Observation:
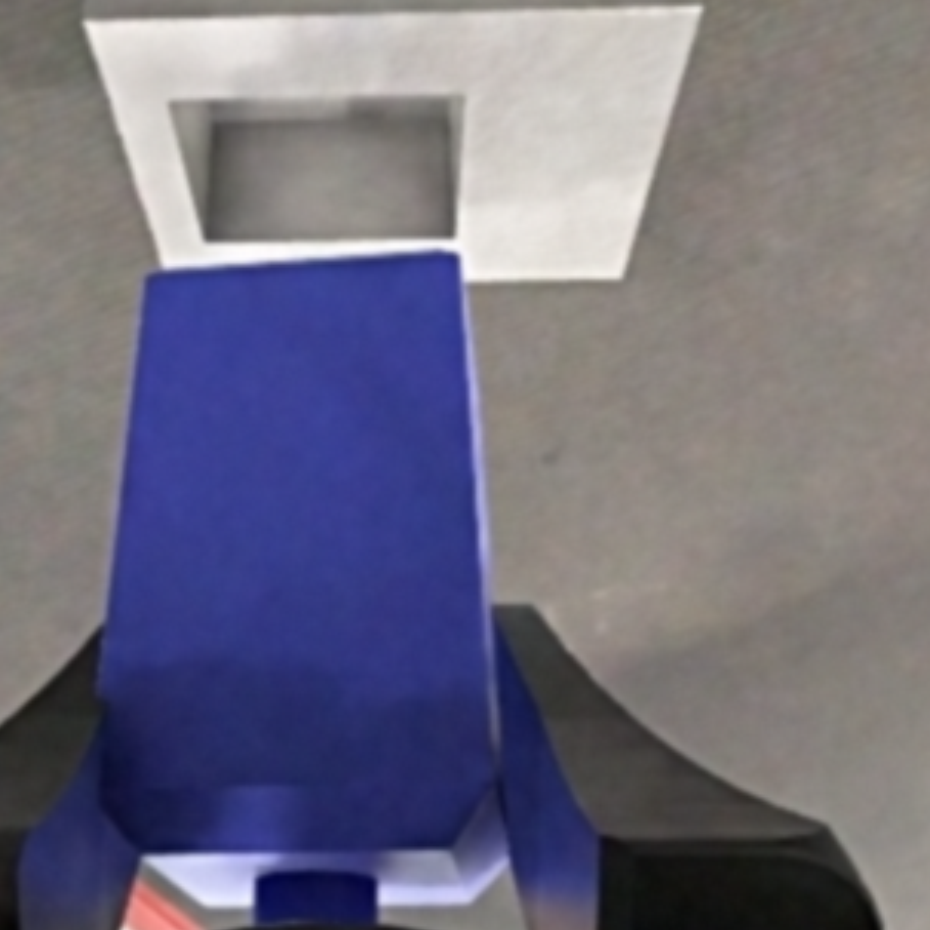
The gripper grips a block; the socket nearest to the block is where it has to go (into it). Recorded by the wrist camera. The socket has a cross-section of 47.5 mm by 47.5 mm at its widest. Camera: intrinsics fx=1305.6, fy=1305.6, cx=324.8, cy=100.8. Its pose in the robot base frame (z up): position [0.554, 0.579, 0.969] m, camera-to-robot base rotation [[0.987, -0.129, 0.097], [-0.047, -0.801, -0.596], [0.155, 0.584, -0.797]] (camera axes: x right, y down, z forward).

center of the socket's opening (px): (322, 175)
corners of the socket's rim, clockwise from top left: (166, 100), (465, 93), (456, 239), (203, 243)
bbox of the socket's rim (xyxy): [166, 93, 465, 243]
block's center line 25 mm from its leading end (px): (321, 483)
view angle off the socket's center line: 58°
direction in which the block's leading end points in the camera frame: [0.01, -0.77, 0.64]
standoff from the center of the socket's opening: 31.4 mm
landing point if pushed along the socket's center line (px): (324, 160)

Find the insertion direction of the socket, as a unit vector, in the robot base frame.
[0.17, 0.32, -0.93]

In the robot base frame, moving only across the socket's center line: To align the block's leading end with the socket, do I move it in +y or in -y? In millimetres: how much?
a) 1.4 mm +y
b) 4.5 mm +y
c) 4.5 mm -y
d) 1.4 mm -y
c

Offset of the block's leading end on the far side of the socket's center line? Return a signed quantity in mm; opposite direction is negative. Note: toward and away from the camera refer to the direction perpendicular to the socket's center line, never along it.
-4.8

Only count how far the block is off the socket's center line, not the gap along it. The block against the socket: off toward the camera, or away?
toward the camera

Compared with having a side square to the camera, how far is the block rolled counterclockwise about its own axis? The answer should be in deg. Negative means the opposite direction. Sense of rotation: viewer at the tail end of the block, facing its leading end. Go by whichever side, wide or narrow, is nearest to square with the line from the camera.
9

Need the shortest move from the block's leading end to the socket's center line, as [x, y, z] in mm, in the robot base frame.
[-0.3, -4.5, -1.6]

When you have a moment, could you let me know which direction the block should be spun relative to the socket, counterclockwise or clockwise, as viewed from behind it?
Clockwise

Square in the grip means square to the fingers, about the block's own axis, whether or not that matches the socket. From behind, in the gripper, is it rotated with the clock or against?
against

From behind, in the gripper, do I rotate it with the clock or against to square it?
with

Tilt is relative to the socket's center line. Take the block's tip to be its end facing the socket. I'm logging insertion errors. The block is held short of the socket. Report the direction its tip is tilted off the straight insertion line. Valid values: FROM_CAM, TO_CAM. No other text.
FROM_CAM
